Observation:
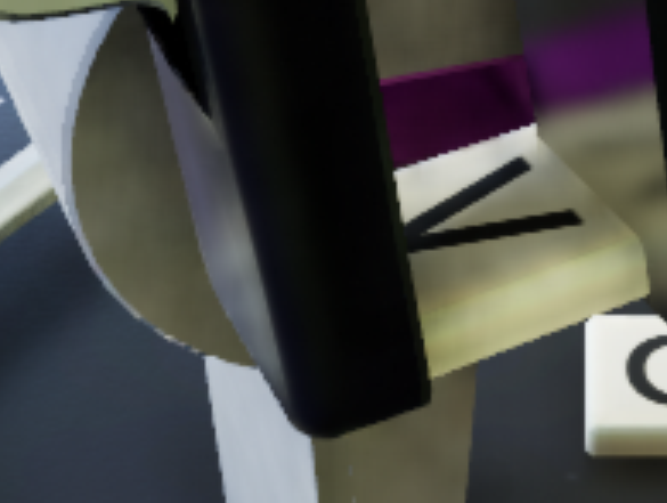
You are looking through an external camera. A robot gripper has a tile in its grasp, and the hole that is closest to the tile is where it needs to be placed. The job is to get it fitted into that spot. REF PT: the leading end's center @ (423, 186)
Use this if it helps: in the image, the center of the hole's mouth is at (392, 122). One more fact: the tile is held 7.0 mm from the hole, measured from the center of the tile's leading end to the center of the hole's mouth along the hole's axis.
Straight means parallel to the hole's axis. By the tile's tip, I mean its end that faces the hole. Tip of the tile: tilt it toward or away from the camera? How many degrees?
Toward, 8°
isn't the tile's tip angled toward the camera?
no
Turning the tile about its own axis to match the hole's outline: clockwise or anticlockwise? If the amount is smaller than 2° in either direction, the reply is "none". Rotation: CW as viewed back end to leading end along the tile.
Clockwise
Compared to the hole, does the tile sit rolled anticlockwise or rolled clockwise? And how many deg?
Anticlockwise, 9°
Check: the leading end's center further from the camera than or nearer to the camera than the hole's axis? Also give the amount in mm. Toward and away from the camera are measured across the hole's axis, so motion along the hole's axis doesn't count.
0 mm
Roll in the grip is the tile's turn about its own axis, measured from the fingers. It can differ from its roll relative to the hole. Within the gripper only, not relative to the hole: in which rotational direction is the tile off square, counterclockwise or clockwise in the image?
Counterclockwise
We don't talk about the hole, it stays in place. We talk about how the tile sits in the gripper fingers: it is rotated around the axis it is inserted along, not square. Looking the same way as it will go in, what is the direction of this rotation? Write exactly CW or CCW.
CCW
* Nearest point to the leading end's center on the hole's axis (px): (431, 177)
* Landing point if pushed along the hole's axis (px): (385, 131)
